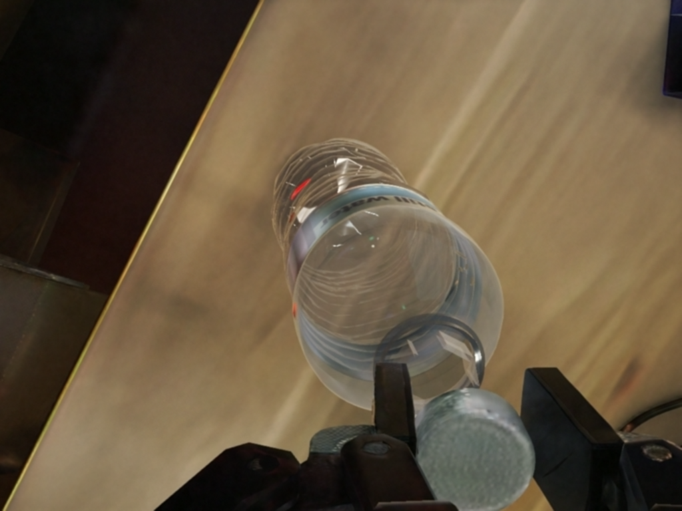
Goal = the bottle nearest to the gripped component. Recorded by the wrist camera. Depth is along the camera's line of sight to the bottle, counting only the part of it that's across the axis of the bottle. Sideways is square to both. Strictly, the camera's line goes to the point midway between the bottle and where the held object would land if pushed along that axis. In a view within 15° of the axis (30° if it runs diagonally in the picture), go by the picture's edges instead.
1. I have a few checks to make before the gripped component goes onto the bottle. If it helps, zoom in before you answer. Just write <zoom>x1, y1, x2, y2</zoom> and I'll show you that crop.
<zoom>350, 290, 570, 510</zoom>
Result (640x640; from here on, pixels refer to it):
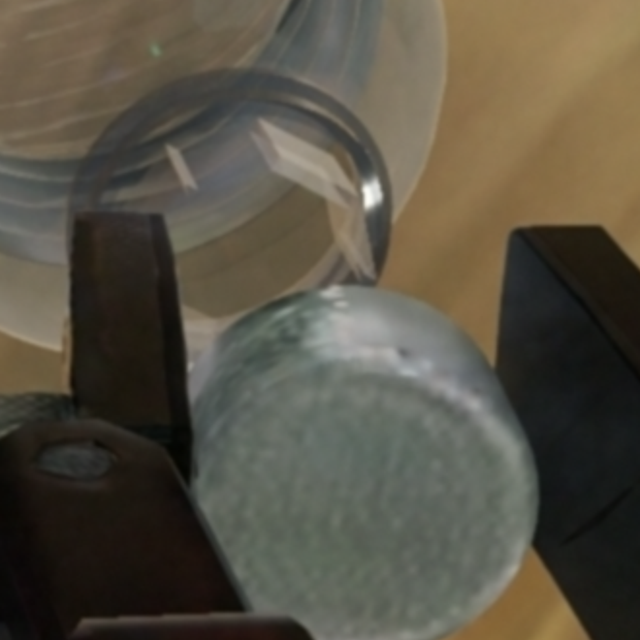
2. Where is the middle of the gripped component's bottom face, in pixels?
(337, 436)
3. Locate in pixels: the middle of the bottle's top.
(256, 271)
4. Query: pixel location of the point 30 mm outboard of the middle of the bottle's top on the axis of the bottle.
(361, 475)
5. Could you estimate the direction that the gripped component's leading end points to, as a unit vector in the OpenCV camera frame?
[-0.03, -0.35, 0.94]
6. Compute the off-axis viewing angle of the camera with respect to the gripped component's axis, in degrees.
36
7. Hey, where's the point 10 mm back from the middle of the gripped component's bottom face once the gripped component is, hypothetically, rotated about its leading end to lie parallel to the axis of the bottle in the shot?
(377, 514)
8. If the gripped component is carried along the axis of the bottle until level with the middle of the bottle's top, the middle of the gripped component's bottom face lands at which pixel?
(267, 300)
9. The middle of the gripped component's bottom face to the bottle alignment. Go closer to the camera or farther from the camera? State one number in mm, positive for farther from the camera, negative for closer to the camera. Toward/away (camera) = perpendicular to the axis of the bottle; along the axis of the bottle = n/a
-3
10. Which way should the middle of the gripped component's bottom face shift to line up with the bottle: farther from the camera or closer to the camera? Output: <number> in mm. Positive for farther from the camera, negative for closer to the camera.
-3
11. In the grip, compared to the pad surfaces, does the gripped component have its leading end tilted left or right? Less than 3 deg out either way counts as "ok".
ok
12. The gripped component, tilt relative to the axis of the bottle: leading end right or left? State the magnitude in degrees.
6 deg right
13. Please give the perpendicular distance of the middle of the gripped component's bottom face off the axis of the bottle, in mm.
3
